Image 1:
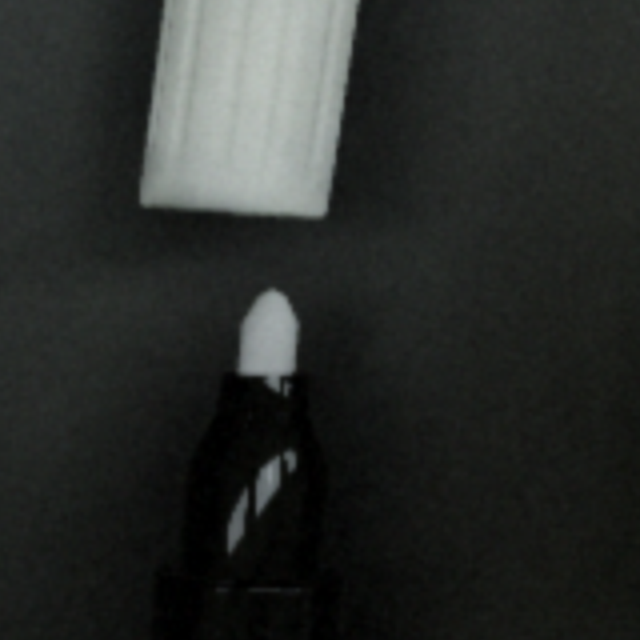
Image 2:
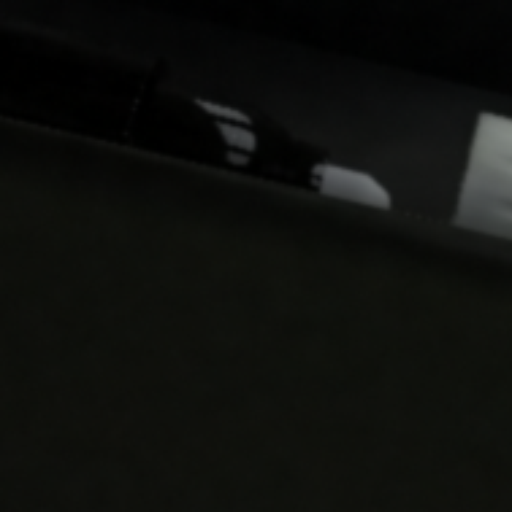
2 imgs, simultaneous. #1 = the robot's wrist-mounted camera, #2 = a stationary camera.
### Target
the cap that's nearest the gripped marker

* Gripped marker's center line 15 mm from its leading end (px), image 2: (216, 162)

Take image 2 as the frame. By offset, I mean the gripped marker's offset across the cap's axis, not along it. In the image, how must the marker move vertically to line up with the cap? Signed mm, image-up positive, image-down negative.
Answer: +2.9 mm

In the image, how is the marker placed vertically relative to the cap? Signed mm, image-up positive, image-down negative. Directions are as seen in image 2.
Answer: -2.9 mm
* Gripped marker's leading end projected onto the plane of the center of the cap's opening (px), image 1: (283, 215)

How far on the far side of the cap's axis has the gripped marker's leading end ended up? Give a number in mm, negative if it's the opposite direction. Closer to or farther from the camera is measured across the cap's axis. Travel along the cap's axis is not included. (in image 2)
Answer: -3.1
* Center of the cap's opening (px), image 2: (459, 187)
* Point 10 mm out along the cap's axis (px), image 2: (347, 160)
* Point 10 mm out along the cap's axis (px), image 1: (211, 353)
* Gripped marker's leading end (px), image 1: (272, 289)

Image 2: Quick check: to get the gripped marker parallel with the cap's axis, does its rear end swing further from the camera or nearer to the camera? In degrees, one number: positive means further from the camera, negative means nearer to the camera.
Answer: 4

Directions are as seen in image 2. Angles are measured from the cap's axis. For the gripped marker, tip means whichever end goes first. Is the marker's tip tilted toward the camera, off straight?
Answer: No.
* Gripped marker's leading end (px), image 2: (391, 206)
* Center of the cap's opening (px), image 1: (231, 211)
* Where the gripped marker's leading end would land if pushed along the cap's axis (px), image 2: (451, 221)
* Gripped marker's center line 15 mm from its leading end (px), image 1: (255, 492)
